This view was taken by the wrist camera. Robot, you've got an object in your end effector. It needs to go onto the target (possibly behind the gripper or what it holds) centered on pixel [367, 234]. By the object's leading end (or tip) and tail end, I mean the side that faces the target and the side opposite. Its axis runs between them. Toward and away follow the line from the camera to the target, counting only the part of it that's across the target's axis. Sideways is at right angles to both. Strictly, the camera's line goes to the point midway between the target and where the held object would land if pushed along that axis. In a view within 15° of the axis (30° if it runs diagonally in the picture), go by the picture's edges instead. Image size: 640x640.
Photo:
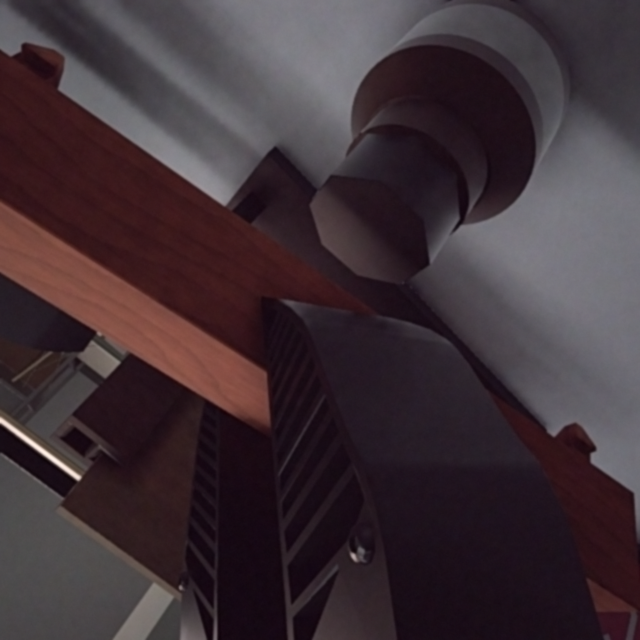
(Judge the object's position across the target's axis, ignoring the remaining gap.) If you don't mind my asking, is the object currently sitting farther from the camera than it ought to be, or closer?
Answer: farther
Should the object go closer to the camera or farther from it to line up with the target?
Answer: Closer
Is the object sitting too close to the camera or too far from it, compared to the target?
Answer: Too far
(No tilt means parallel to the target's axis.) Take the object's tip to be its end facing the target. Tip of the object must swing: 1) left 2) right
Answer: 2
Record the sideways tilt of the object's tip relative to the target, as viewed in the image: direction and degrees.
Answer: Left, 8°
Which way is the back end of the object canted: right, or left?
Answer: It's canted right.
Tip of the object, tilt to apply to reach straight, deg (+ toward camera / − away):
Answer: 10°
